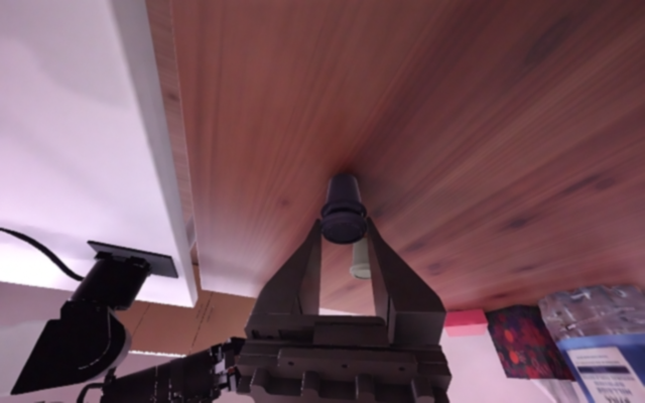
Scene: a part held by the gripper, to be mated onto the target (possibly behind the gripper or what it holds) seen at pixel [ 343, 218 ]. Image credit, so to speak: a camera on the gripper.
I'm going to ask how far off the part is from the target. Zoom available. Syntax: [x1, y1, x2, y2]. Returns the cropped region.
[300, 160, 410, 270]
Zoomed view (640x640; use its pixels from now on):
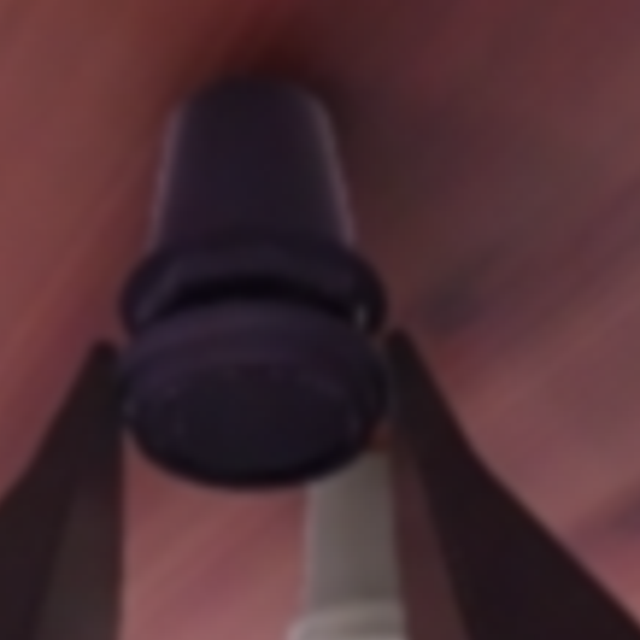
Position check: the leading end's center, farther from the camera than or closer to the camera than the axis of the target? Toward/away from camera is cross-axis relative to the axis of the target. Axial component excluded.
Farther
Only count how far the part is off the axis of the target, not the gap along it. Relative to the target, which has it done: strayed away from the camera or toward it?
away
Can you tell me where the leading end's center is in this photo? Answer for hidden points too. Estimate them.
(249, 384)
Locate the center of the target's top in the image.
(251, 338)
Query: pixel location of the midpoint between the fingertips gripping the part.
(256, 372)
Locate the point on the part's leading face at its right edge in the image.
(390, 383)
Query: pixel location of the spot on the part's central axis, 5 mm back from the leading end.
(250, 417)
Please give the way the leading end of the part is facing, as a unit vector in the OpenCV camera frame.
[0.05, -0.76, 0.65]
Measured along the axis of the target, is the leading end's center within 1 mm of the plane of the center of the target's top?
No
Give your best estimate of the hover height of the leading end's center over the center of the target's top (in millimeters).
5.7 mm
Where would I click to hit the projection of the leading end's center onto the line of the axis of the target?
(251, 375)
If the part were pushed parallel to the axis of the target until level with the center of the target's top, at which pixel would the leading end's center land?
(249, 348)
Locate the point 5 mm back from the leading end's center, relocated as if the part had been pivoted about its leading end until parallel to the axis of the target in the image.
(250, 417)
